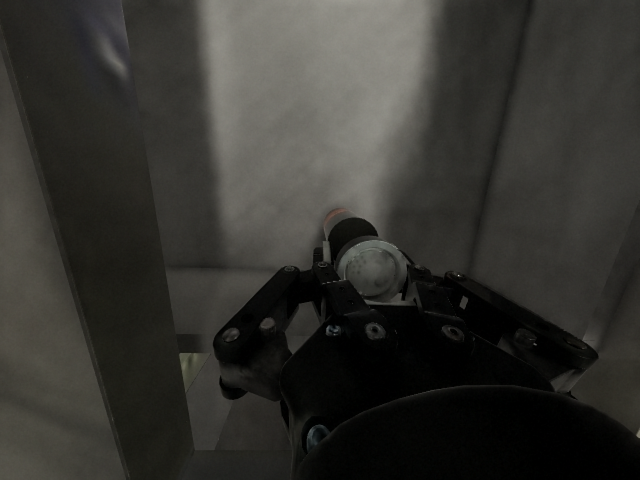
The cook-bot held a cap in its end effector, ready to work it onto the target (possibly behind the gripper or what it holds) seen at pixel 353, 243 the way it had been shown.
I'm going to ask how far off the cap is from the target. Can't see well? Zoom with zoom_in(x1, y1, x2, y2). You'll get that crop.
zoom_in(300, 180, 420, 300)
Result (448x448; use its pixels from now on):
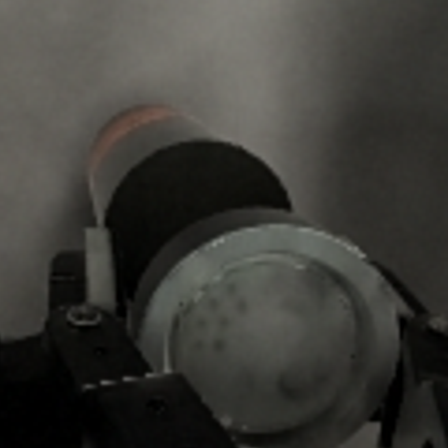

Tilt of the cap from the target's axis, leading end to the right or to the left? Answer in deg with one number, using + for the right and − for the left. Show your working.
Leading end at (249, 323)
10 mm back along its center line: (264, 347)
If it were straight, that would be at (264, 347)
The difference has a component of 0.0 px to the left
At about 6.35 px/mm, that's 0.0 / 6.35 = 0.0 mm
Its back end leans asin(0.0 / 10) = 0° that way
=> 0

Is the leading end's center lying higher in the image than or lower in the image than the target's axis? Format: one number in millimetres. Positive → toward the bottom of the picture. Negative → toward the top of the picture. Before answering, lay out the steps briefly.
Leading end at (249, 323), target at (198, 235)
Gap along the axis ≈ 33.6 mm
Pushed straight on, it lands at (212, 263)
Its miss has a component of 28.6 px toward the bottom of the picture
Scale that way ≈ 4.58 px/mm
Offset = 28.6 / 4.58 = 6.2 mm
=> 6.2
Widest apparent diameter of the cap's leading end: 241 px
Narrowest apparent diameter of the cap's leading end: 219 px
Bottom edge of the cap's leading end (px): (242, 430)
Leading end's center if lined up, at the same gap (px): (233, 288)
